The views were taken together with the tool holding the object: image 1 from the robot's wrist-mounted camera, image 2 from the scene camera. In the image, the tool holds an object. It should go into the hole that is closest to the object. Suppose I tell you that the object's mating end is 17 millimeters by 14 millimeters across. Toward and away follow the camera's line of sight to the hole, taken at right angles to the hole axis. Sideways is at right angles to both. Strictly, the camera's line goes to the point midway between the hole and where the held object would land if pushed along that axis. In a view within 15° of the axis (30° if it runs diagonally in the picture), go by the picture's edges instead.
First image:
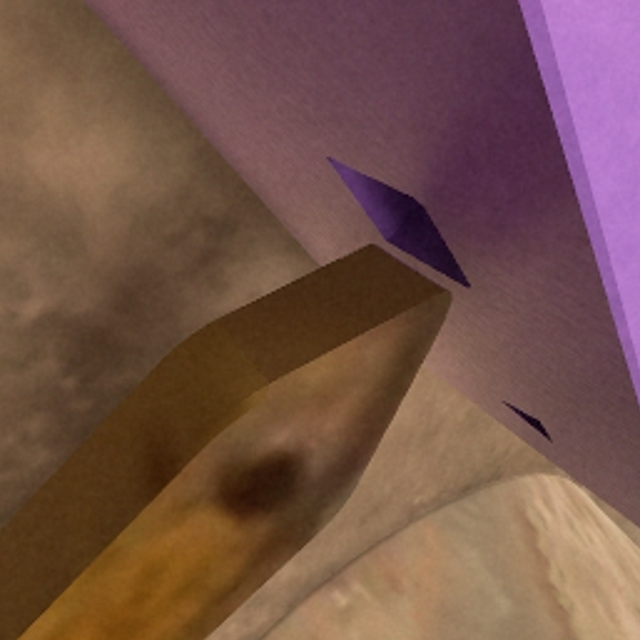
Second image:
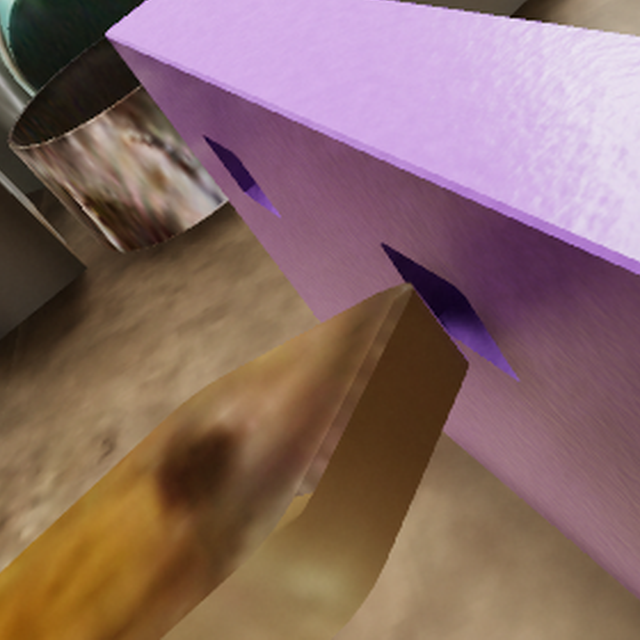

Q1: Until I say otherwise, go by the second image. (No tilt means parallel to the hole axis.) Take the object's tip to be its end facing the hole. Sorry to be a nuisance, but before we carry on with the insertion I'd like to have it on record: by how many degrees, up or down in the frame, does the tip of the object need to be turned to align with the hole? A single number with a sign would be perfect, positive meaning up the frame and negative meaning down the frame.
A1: -1.9°
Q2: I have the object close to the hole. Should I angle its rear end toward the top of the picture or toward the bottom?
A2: Top
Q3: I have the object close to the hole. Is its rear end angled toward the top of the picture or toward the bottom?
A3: Bottom
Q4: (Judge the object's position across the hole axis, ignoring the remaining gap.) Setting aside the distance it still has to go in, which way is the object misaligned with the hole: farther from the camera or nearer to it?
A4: Nearer
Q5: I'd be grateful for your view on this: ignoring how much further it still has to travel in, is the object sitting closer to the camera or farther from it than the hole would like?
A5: closer
